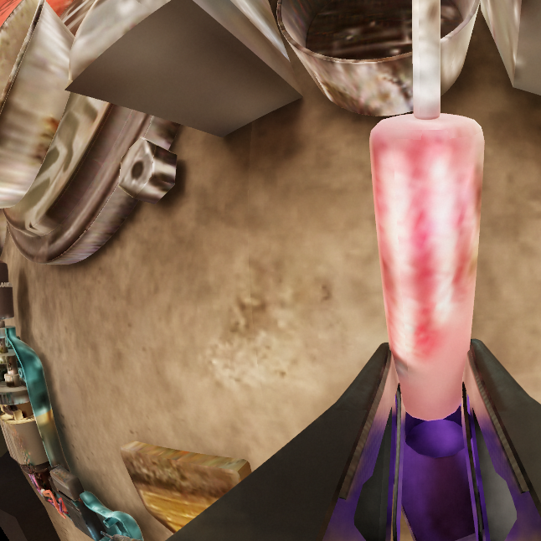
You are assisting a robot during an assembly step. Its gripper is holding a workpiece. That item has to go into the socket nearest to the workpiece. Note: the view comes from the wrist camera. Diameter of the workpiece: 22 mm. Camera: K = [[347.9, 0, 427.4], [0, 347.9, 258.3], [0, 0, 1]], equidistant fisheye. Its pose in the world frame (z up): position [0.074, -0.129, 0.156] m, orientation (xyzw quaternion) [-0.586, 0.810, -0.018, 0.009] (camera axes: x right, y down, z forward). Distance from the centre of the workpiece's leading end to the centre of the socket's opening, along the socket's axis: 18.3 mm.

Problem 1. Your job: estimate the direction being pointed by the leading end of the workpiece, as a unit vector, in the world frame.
[-0.79, 0.24, -0.57]
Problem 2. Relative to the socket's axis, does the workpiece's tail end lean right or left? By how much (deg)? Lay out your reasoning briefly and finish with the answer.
Leading end at (430, 396)
50 mm back along its center line: (428, 268)
If it were straight, that would be at (425, 259)
The difference has a component of 3.4 px right
At about 4.28 px/mm, that's 3.4 / 4.28 = 0.8 mm
Its tail end leans asin(0.8 / 50) = 1° that way, so its leading end points left
Final answer: 1° right
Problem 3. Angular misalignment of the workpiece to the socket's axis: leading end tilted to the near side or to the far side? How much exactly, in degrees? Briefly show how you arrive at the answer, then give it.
Leading end at (430, 396)
50 mm back along its center line: (428, 268)
If it were straight, that would be at (425, 259)
The difference has a component of 8.0 px to the near side
At about 2.07 px/mm, that's 8.0 / 2.07 = 3.9 mm
Its tail end leans asin(3.9 / 50) = 4° that way, so its leading end points to the far side
Final answer: 4° to the far side
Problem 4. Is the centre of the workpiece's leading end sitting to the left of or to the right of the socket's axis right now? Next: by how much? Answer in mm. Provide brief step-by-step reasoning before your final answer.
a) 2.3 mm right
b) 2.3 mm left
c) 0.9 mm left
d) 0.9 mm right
Leading end at (430, 396), socket at (437, 427)
Gap along the axis ≈ 18.3 mm
Pushed straight in, it lands at (431, 427)
Its miss has a component of 6.4 px left
Scale that way ≈ 2.79 px/mm
Offset = 6.4 / 2.79 = 2.3 mm
Final answer: b
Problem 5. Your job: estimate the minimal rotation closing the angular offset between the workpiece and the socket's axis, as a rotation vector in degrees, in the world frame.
[1, 4, 1]
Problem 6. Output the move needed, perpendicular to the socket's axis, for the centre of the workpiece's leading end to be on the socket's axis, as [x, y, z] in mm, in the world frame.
[-0.6, -2.2, -0.1]
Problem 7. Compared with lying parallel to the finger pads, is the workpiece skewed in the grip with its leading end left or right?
left
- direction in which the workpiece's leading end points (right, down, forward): [0.01, 0.84, 0.54]
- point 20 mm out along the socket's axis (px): (437, 392)
